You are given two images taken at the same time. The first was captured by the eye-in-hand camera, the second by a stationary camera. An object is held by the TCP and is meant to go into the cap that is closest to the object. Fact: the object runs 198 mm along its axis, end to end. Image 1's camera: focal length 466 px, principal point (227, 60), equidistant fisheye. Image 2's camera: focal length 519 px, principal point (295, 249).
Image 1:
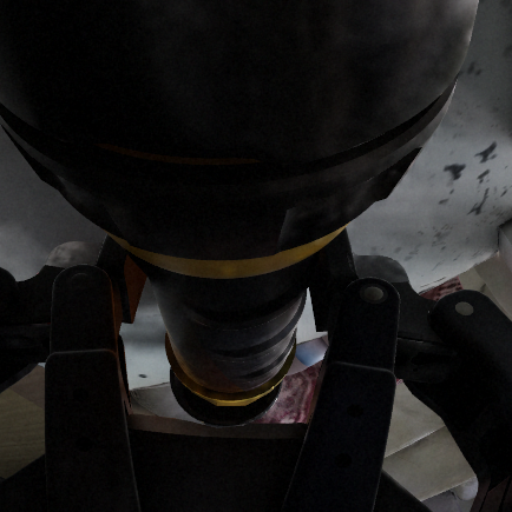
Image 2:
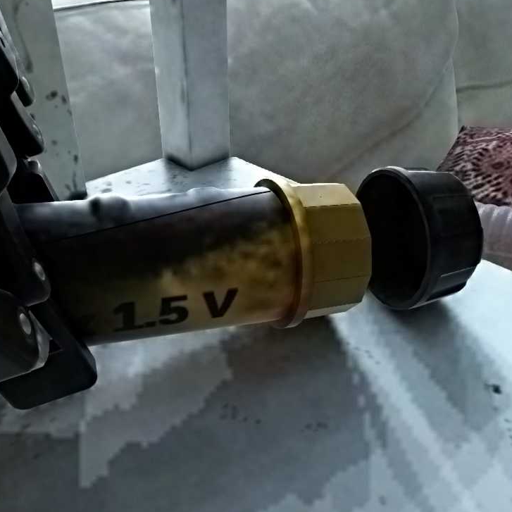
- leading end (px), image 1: (231, 357)
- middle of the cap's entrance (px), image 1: (226, 373)
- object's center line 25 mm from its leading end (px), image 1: (230, 340)
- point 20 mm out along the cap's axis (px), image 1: (225, 361)
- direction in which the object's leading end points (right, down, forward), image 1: [0.02, 0.79, 0.61]
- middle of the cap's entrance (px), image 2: (386, 239)
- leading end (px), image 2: (336, 246)
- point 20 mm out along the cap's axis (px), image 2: (337, 246)
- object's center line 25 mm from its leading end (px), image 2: (271, 253)
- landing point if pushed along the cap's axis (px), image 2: (381, 239)
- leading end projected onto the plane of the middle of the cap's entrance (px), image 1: (231, 369)
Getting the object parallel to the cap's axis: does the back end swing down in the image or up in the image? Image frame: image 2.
down
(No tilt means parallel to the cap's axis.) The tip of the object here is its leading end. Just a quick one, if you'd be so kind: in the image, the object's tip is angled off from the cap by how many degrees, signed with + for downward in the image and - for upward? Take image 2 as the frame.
+2°
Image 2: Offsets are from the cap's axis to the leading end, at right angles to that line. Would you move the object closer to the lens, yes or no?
Yes
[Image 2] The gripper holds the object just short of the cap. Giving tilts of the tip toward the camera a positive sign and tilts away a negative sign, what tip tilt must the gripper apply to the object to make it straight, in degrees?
+2°
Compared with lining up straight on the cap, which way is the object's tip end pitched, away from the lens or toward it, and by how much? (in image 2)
Away from the lens, 2°
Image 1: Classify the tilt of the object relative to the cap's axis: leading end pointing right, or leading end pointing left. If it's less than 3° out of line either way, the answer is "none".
none
